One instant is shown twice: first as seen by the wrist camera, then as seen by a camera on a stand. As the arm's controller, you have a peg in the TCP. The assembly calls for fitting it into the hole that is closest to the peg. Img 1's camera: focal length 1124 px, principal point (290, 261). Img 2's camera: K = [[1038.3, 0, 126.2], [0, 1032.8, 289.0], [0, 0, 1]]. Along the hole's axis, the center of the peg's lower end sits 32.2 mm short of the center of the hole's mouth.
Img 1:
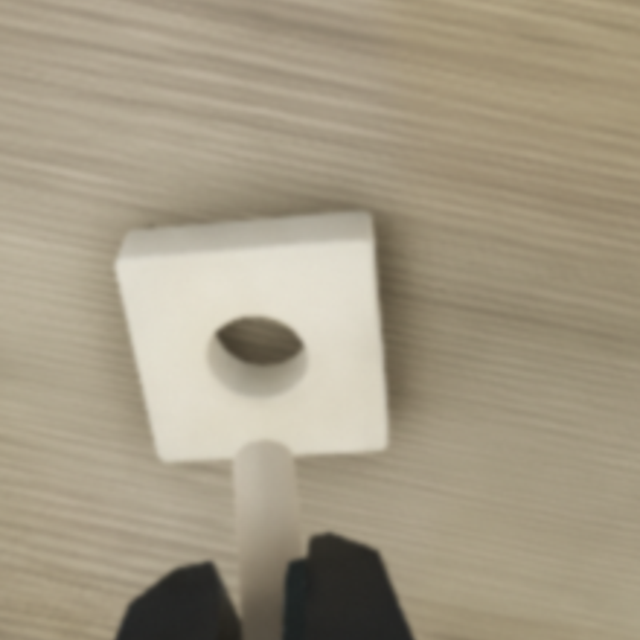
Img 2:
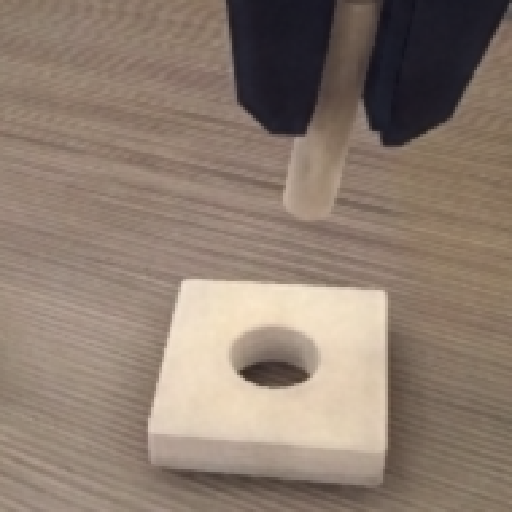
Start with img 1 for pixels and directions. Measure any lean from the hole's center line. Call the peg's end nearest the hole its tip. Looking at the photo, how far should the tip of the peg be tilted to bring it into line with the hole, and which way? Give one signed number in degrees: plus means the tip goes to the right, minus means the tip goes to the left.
9°
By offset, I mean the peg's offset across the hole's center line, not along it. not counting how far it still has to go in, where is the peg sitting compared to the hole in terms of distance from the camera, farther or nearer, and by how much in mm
nearer, 6.6 mm
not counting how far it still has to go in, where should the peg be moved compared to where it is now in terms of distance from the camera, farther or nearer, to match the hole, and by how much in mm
farther, 6.6 mm
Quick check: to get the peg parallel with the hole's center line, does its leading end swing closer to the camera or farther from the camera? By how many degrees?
farther, 9°
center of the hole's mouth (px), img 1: (257, 359)
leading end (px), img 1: (263, 457)
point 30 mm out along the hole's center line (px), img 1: (239, 477)
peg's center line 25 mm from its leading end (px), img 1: (274, 607)
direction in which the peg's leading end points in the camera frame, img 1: [-0.08, -0.66, 0.75]
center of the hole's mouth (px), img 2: (274, 354)
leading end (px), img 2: (307, 204)
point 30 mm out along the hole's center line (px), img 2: (279, 231)
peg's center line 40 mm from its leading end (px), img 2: (349, 21)
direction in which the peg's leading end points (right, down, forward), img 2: [-0.02, 0.62, 0.78]
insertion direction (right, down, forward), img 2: [0.07, 0.77, 0.64]
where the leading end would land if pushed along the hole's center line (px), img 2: (300, 336)
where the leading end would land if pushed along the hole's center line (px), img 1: (279, 331)
